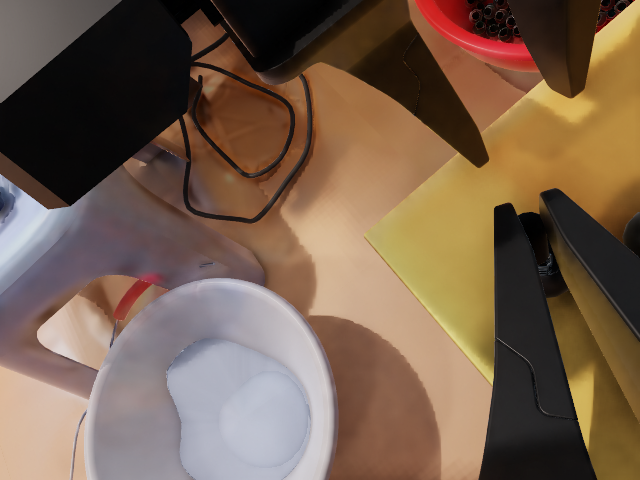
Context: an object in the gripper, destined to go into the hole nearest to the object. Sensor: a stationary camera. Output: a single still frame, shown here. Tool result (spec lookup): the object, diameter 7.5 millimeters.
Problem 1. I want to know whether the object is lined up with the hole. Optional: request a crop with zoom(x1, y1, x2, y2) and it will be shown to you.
zoom(470, 210, 580, 320)
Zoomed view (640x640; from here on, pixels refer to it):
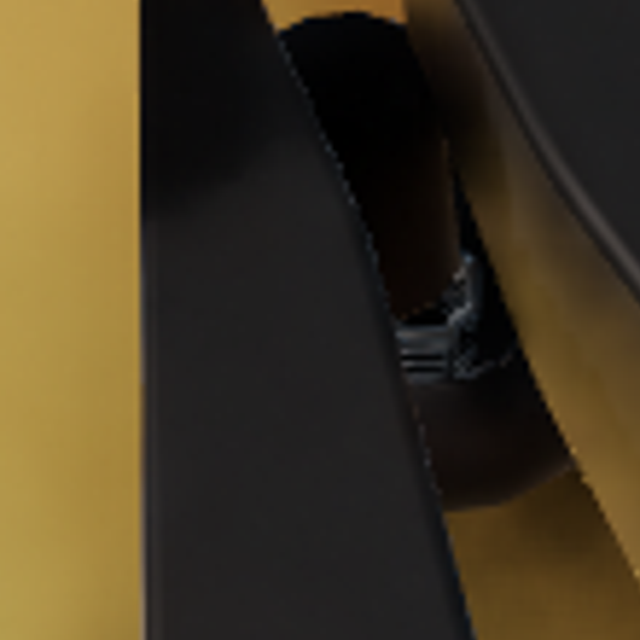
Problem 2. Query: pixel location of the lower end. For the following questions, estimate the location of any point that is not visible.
[366, 263]
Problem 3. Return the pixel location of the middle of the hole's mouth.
[426, 279]
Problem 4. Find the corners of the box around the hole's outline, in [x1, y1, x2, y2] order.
[318, 183, 536, 377]
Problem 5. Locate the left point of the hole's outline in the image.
[316, 280]
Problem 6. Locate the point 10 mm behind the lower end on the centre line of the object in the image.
[342, 114]
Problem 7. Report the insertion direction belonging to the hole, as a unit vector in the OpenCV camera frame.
[0.36, 0.31, 0.88]
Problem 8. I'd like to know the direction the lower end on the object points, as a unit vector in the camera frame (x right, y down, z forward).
[0.36, 0.64, 0.68]
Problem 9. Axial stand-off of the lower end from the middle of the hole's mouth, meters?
0.004 m
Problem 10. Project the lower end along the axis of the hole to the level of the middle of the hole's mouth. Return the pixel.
[368, 292]
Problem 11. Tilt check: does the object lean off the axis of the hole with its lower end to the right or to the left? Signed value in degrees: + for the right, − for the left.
4
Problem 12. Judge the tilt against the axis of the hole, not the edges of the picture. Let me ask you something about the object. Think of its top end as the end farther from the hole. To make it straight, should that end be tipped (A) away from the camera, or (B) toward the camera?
B
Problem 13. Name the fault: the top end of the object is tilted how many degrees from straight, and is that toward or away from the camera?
22 degrees away from the camera
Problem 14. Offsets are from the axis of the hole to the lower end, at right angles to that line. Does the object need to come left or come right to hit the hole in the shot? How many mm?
Right, 2 mm
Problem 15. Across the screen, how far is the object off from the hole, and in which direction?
2 mm to the left
